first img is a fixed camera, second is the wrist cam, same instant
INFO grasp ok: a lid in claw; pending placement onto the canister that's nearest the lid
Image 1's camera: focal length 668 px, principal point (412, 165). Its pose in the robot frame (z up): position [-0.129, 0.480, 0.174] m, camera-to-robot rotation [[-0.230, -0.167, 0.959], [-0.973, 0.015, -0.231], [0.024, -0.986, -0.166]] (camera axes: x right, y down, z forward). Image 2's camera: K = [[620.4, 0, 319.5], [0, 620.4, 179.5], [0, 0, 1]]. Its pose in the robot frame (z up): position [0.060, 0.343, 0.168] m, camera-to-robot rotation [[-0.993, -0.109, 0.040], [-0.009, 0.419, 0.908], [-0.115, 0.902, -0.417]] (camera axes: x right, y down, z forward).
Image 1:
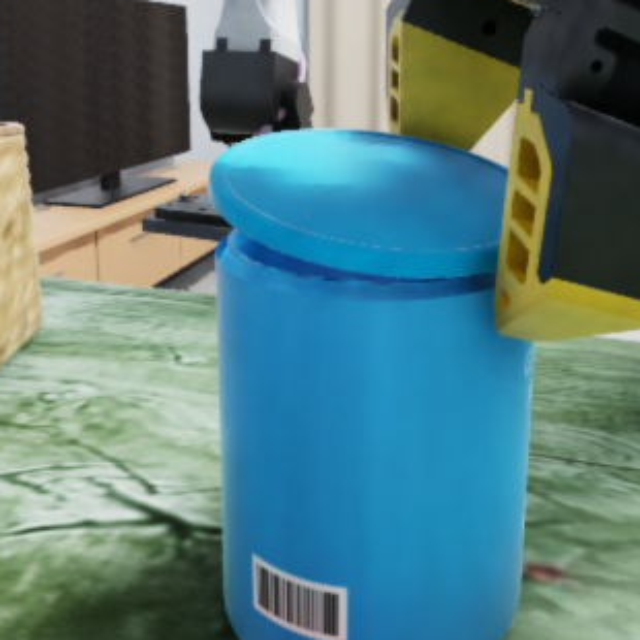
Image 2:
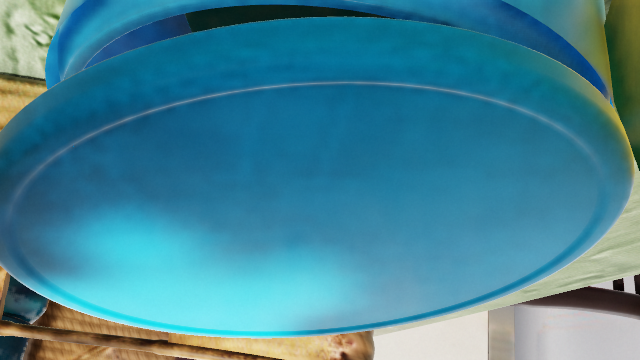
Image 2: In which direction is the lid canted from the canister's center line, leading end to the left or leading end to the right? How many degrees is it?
10° left
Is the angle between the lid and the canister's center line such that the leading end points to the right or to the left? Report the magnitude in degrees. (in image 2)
10° left
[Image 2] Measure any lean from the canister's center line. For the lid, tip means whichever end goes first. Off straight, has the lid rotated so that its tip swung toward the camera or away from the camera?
Away from the camera
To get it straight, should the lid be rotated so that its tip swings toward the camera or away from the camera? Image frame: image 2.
Toward the camera
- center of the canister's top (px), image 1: (379, 233)
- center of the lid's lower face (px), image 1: (381, 195)
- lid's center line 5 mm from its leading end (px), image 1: (384, 180)
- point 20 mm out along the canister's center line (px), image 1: (380, 168)
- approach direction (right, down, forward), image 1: [-0.02, 0.99, 0.17]
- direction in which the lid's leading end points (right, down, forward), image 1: [-0.14, 0.94, 0.32]
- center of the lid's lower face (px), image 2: (310, 227)
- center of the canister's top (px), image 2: (321, 168)
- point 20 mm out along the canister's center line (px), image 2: (307, 276)
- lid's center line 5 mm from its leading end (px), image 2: (312, 254)
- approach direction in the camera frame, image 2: [0.12, -0.90, 0.42]
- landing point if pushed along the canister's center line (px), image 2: (318, 166)
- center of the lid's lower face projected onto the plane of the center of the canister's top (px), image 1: (381, 232)
